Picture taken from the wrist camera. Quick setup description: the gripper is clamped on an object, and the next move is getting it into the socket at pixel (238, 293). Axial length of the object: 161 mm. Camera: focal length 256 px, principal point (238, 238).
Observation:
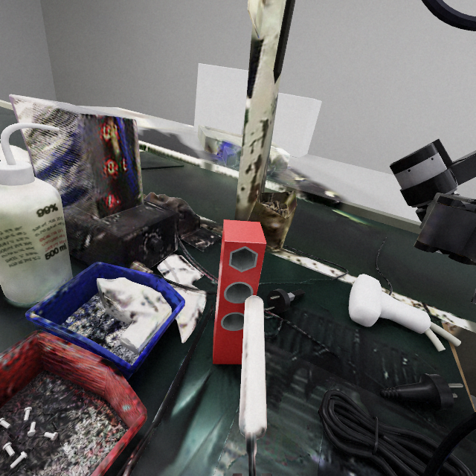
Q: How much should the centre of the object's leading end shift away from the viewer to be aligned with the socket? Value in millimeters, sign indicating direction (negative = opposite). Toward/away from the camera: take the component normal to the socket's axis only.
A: -10.7
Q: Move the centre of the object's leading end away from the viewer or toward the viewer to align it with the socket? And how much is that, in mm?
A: toward, 10.7 mm
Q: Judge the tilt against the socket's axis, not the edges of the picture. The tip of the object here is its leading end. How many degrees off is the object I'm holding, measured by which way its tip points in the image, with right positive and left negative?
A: 7°
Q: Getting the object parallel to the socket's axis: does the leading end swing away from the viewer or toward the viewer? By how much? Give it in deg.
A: away, 1 degree
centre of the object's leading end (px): (254, 300)
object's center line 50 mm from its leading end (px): (254, 348)
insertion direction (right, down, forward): [-0.06, -0.50, 0.86]
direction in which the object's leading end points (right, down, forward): [0.05, -0.52, 0.85]
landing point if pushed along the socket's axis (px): (253, 300)
